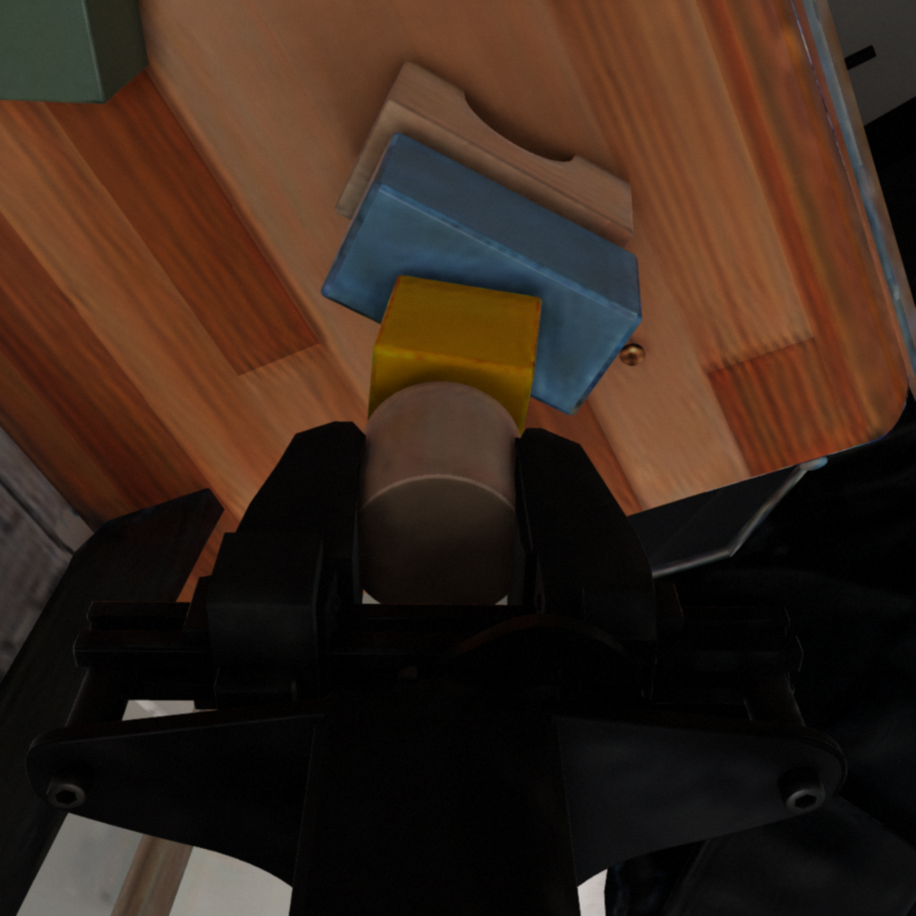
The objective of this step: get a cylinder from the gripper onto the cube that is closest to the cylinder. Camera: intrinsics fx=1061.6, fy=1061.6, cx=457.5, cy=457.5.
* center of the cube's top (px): (444, 423)
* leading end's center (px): (441, 449)
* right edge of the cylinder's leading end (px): (520, 461)
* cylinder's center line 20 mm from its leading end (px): (440, 514)
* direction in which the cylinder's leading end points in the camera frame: [-0.01, -0.55, 0.84]
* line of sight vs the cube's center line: 36 deg
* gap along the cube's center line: 8 mm
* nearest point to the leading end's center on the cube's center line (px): (439, 448)
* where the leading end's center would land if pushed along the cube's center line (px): (446, 423)
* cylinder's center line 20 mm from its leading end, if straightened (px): (426, 520)

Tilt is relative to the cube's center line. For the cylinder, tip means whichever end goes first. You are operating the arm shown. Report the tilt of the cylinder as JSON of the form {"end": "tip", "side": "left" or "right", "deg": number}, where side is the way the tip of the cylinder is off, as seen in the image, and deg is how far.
{"end": "tip", "side": "left", "deg": 6}

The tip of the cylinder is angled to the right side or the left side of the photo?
It is angled to the left side.

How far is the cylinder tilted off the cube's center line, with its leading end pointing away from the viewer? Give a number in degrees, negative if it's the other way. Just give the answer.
5

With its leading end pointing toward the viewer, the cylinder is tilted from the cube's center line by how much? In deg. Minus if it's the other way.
-5
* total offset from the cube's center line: 0 mm
